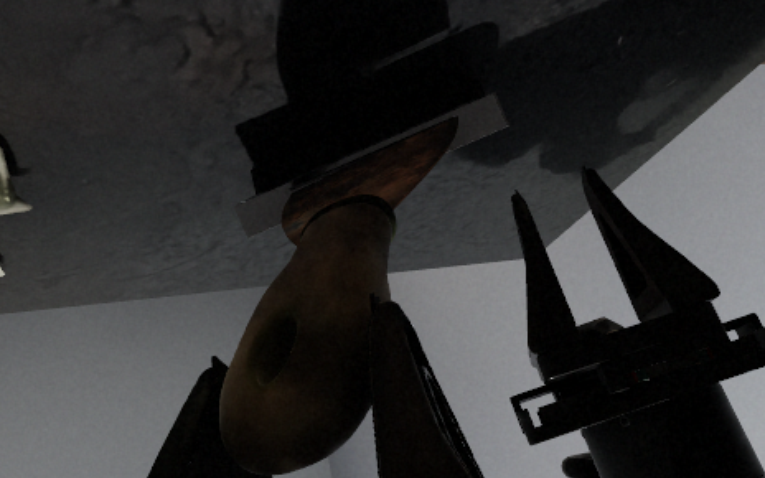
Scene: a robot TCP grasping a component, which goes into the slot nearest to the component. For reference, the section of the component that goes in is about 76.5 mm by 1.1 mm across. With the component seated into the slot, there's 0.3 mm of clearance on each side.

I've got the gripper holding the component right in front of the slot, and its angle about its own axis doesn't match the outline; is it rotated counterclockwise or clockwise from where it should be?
It's rotated 2° counterclockwise from where it should be.

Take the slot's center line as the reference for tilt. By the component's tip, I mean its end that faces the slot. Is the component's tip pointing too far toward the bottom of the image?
No
